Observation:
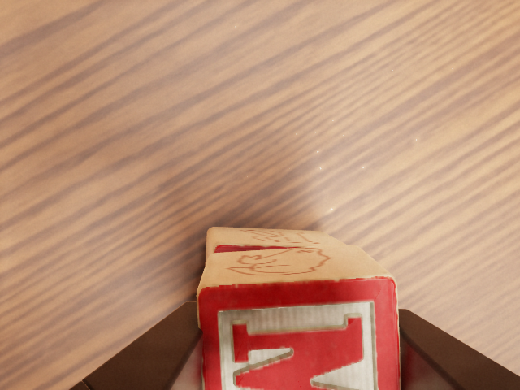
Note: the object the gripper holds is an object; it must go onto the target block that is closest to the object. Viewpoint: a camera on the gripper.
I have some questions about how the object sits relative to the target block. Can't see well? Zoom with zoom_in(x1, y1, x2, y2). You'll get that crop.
zoom_in(160, 90, 460, 390)
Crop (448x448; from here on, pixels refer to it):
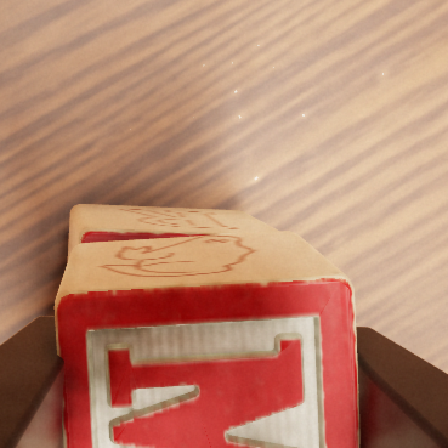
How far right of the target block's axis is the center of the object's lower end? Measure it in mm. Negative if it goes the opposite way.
0.2
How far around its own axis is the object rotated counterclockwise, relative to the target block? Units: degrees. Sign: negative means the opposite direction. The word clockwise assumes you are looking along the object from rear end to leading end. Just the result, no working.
6
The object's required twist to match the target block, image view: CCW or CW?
CW
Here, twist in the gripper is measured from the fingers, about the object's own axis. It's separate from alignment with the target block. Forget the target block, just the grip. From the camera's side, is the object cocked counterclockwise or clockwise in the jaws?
counterclockwise
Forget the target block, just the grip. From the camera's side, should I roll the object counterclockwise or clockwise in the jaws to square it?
clockwise
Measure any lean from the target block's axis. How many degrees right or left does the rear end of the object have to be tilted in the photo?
6° right.
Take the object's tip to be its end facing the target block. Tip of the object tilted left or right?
Right
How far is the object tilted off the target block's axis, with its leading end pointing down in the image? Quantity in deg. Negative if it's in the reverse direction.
0
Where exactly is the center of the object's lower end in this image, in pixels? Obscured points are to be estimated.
(191, 348)
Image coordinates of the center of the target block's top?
(183, 341)
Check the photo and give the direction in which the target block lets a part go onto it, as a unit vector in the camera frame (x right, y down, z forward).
[-0.13, -0.06, 0.99]
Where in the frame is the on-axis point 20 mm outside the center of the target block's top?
(211, 386)
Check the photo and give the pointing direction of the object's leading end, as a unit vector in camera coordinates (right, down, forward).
[-0.03, -0.07, 1.00]
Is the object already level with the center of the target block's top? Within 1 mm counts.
No
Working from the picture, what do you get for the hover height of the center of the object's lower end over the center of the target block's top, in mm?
4.6 mm
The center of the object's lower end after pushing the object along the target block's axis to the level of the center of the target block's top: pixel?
(185, 339)
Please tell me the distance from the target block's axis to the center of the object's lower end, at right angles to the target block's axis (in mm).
0.3 mm
